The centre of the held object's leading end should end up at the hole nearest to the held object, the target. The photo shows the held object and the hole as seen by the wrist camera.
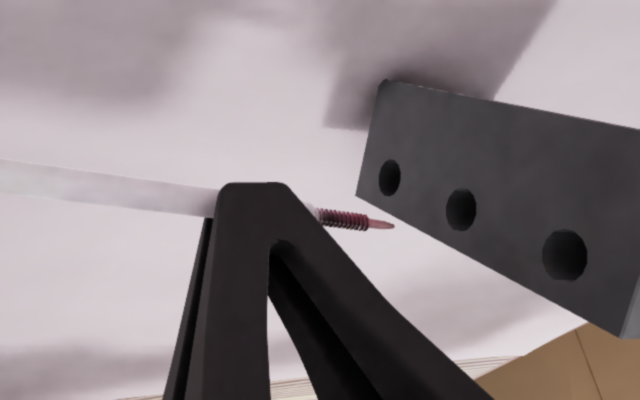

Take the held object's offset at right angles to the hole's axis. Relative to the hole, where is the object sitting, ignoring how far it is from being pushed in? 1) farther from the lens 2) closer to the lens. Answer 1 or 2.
1

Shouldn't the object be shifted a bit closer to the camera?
Yes

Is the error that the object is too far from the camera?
Yes

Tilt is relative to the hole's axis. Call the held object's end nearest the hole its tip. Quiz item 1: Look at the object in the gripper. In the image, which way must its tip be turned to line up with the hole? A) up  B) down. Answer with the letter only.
A

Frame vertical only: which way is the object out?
Toward the bottom

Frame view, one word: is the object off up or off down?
down
